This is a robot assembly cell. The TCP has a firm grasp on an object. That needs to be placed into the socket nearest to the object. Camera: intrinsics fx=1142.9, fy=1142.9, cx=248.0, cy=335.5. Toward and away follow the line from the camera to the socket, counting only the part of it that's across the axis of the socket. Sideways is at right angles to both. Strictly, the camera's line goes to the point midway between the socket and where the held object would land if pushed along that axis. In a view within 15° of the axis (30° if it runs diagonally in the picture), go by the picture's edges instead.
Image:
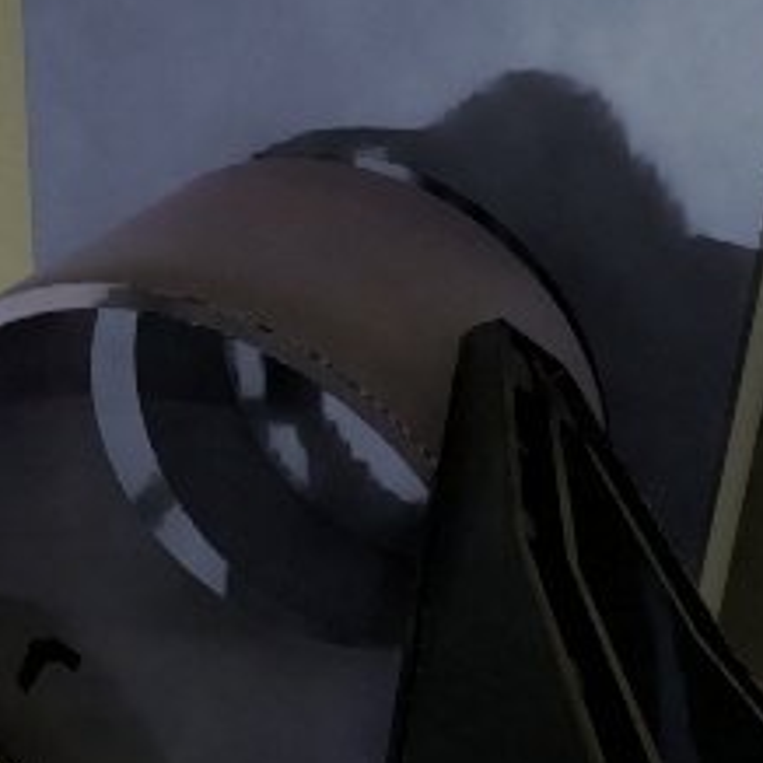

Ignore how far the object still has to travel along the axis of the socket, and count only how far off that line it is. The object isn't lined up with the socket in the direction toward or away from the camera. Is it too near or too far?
Too near

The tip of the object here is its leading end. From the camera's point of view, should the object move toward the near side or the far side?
Toward the far side.

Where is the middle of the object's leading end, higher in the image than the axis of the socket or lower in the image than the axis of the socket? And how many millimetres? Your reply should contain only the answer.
0.6 mm higher

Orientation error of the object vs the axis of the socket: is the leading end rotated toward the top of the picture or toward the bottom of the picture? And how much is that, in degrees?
7° up

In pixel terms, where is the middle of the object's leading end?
(317, 430)

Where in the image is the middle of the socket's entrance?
(345, 413)

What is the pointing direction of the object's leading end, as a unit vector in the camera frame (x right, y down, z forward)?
[0.41, -0.39, 0.83]

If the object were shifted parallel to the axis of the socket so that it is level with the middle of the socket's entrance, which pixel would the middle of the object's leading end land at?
(360, 396)

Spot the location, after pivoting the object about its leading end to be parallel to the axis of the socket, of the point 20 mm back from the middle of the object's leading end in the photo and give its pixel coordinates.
(248, 486)
